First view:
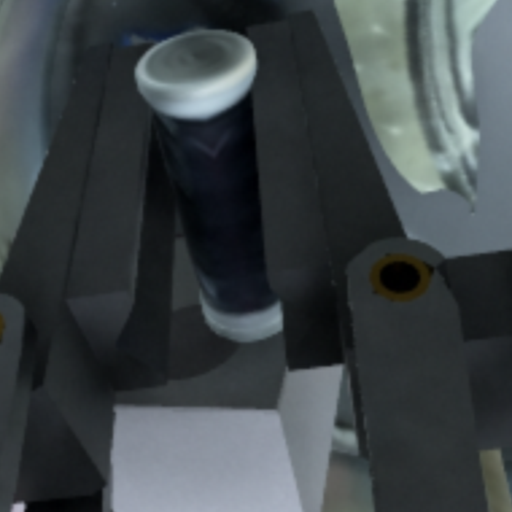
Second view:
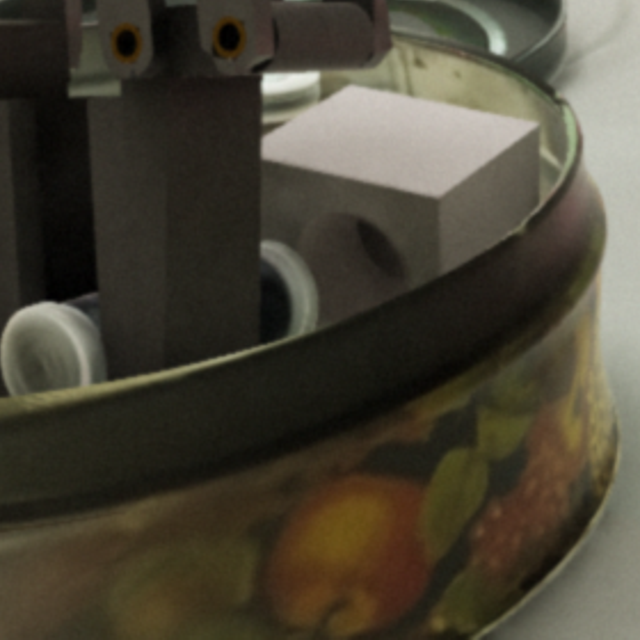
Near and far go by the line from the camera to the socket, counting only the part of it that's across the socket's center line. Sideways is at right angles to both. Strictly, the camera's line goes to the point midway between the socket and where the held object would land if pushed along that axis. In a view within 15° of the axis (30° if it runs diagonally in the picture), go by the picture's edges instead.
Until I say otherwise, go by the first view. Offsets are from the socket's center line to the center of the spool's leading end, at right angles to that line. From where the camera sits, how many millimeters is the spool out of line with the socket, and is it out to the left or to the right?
14.3 mm, to the right

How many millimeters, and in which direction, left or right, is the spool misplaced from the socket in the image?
14.3 mm, right

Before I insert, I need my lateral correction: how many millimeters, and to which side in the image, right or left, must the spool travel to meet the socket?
14.3 mm, left

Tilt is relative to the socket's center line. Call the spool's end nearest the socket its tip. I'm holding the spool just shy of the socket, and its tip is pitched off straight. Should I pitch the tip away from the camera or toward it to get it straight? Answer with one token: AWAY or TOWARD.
TOWARD
